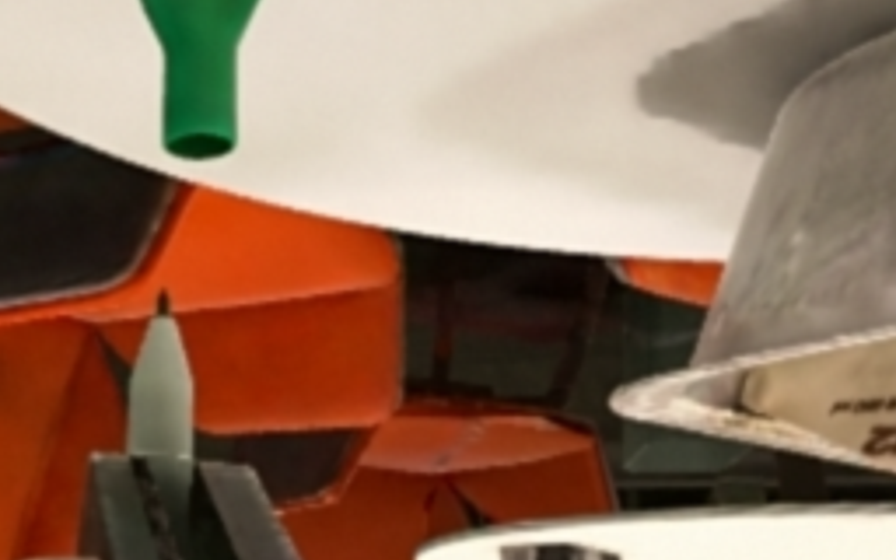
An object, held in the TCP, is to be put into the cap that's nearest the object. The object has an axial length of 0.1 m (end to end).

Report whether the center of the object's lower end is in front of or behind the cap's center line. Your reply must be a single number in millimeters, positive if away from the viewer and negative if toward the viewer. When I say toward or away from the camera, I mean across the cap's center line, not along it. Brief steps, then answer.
Leading end at (163, 285), cap at (199, 146)
Gap along the axis ≈ 22.0 mm
Pushed straight in, it lands at (166, 140)
Its miss has a component of 7.2 px toward the viewer
Scale that way ≈ 2.86 px/mm
Offset = 7.2 / 2.86 = 2.5 mm
Answer: -2.5
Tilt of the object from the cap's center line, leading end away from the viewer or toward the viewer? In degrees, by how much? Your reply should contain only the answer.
0°
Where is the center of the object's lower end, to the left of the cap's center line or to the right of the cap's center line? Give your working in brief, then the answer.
Leading end at (163, 285), cap at (199, 146)
Gap along the axis ≈ 22.0 mm
Pushed straight in, it lands at (166, 140)
Its miss has a component of 33.4 px to the left
Scale that way ≈ 7.12 px/mm
Offset = 33.4 / 7.12 = 4.7 mm
Answer: left
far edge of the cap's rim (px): (199, 159)
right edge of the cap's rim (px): (233, 146)
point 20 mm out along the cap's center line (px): (198, 277)
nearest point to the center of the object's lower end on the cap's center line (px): (198, 291)
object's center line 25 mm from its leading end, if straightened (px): (160, 462)
